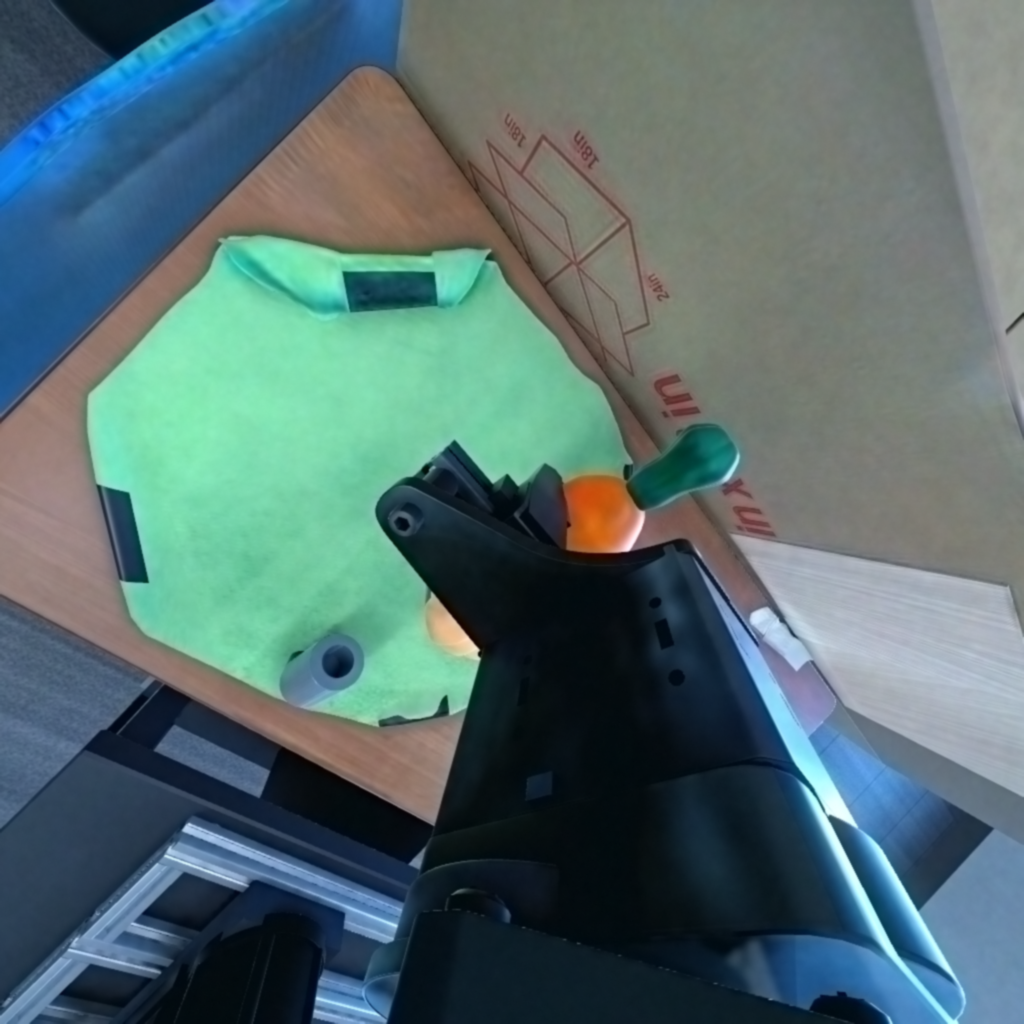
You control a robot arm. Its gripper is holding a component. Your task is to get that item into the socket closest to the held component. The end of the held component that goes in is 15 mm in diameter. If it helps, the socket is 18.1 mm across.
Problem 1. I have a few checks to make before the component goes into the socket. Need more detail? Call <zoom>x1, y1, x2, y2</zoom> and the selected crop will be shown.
<zoom>270, 540, 480, 750</zoom>
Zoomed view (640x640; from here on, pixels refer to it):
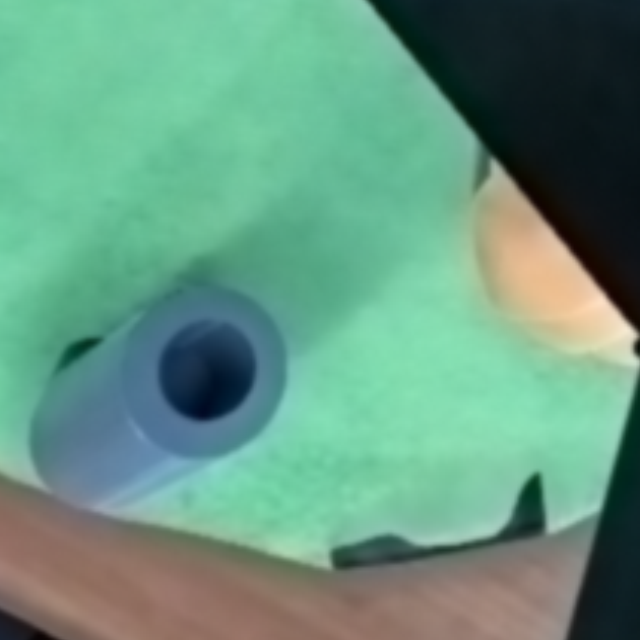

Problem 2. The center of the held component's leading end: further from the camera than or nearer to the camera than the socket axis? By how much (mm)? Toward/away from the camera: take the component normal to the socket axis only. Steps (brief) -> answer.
Leading end at (525, 188), socket at (208, 368)
Gap along the axis ≈ 96.8 mm
Pushed straight in, it lands at (210, 376)
Its miss has a component of 1.9 px nearer to the camera
Scale that way ≈ 5.58 px/mm
Offset = 1.9 / 5.58 = 0.3 mm
Answer: 0.3 mm nearer

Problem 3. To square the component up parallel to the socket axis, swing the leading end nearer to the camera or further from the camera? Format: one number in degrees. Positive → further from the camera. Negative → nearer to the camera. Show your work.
If it were straight, the component would be seen about 43° from end-on
It's seen about 43° from end-on
Its rear end leans 43 - 43 = 0°
Answer: 0

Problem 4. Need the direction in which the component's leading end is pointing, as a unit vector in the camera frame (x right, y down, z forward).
[-0.71, 0.49, 0.51]

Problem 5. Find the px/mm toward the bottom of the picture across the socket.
5.4
